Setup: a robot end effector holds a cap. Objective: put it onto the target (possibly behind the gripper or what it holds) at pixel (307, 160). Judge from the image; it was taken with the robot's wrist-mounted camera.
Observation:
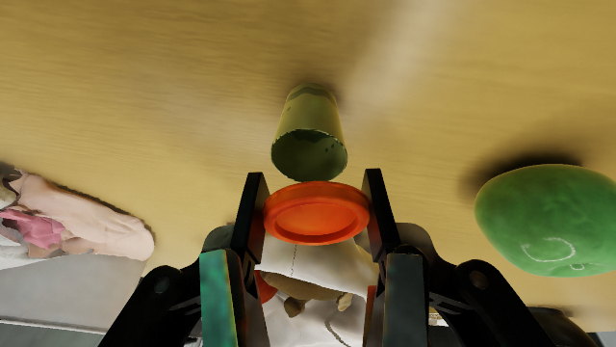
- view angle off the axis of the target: 47.9 deg
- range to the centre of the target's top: 12.4 cm
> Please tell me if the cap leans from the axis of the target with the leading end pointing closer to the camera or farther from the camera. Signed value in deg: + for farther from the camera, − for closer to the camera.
1.1
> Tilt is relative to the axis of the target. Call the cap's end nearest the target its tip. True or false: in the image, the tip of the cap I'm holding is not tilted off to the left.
False
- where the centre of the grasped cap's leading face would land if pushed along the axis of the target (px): x=321, y=164
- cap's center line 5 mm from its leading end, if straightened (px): x=314, y=220
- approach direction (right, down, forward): [0.12, -0.77, 0.62]
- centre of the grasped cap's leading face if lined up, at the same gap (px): x=300, y=206
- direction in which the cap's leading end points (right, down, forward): [-0.02, -0.77, 0.64]
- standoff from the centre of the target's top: 0.0308 m
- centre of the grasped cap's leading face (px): x=315, y=211
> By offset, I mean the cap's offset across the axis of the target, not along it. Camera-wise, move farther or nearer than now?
Nearer
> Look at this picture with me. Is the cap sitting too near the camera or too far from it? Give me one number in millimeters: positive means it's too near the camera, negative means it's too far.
-2.3 mm
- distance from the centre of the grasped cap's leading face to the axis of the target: 0.0083 m
